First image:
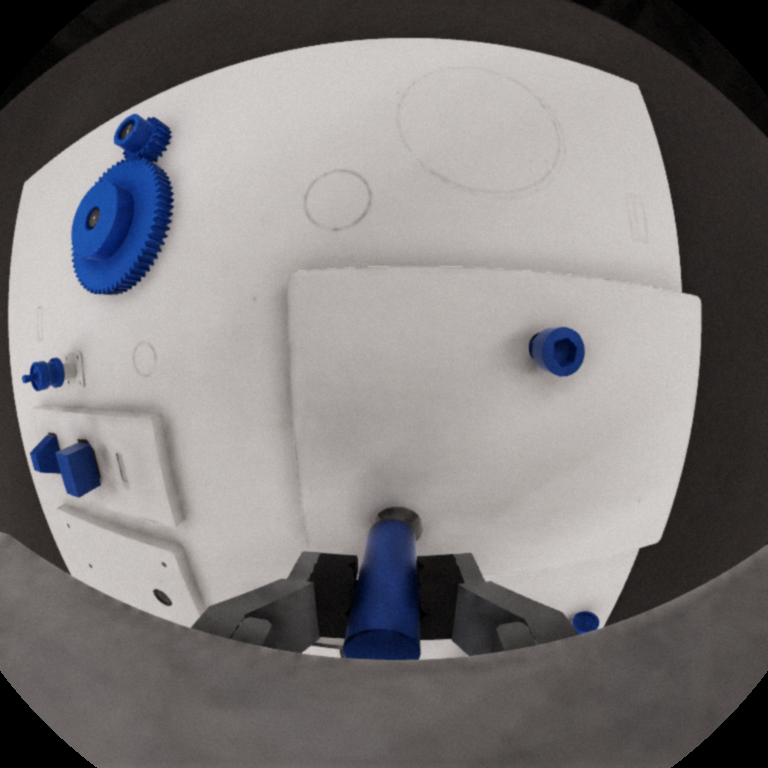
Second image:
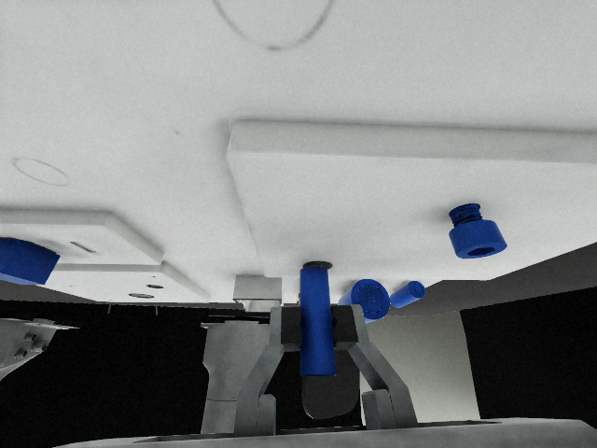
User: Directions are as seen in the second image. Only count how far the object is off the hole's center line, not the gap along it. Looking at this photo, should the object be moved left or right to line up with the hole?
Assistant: It should be moved right.

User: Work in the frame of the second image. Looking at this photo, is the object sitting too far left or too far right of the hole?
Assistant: It's sitting too far left.

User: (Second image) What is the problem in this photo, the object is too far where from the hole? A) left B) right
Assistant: A

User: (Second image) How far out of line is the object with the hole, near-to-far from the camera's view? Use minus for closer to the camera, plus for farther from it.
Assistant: +3.0 mm

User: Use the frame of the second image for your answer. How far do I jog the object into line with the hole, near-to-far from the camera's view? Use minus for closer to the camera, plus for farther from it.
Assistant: -3.0 mm

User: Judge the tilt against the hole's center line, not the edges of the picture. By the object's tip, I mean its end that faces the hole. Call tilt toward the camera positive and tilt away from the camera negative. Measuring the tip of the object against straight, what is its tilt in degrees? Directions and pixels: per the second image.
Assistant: -5°
